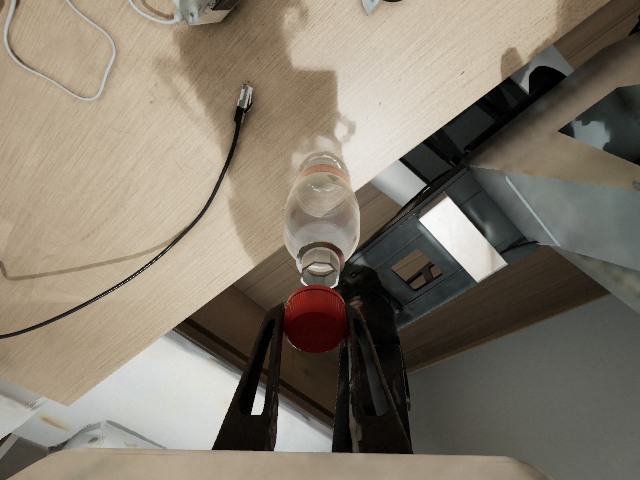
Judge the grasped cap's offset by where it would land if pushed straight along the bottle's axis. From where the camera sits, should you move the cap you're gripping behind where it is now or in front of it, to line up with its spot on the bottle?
Behind
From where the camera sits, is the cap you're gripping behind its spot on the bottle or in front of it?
In front
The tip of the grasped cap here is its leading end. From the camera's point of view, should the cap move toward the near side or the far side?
Toward the far side.
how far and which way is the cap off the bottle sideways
1.6 mm left
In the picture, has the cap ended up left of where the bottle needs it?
Yes
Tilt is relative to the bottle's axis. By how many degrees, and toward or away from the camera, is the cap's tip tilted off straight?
4 degrees, away from the camera.
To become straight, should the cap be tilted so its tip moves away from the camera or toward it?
It should be tilted so its tip moves toward the camera.
